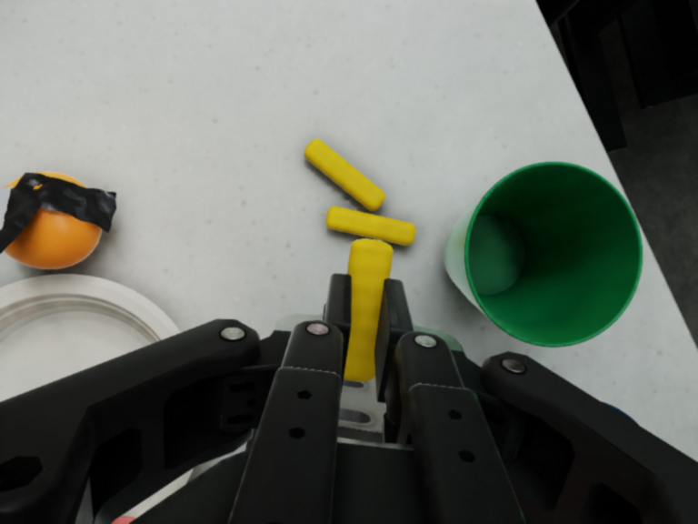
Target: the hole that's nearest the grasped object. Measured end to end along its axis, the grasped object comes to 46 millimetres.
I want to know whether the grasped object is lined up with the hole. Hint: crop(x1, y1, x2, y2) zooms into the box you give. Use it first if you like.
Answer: crop(230, 240, 490, 500)
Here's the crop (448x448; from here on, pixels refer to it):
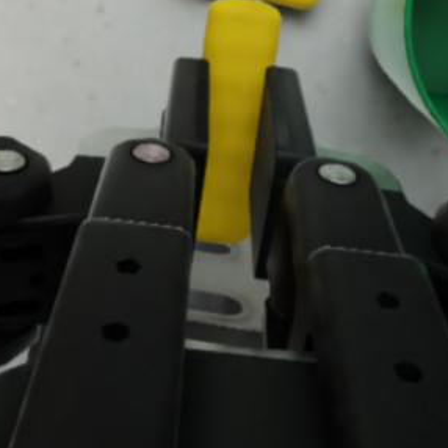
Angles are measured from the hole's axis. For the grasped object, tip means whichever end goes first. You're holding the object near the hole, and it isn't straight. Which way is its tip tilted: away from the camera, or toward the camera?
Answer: away
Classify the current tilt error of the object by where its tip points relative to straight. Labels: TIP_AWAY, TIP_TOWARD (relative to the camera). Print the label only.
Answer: TIP_AWAY
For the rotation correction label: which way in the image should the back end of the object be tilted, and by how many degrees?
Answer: Right, 2°
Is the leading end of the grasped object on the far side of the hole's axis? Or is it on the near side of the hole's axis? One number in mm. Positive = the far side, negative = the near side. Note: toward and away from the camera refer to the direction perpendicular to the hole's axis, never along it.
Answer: -3.8
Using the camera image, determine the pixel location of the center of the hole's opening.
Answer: (202, 301)
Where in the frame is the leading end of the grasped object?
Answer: (213, 240)
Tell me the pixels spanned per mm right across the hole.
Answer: 5.2
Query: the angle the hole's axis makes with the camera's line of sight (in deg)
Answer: 72
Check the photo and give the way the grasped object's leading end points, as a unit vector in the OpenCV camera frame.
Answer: [-0.13, 0.99, 0.07]
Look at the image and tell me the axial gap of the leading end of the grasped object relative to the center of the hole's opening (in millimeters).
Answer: 13.0
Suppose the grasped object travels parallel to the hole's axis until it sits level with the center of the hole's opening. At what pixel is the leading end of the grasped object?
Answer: (202, 307)
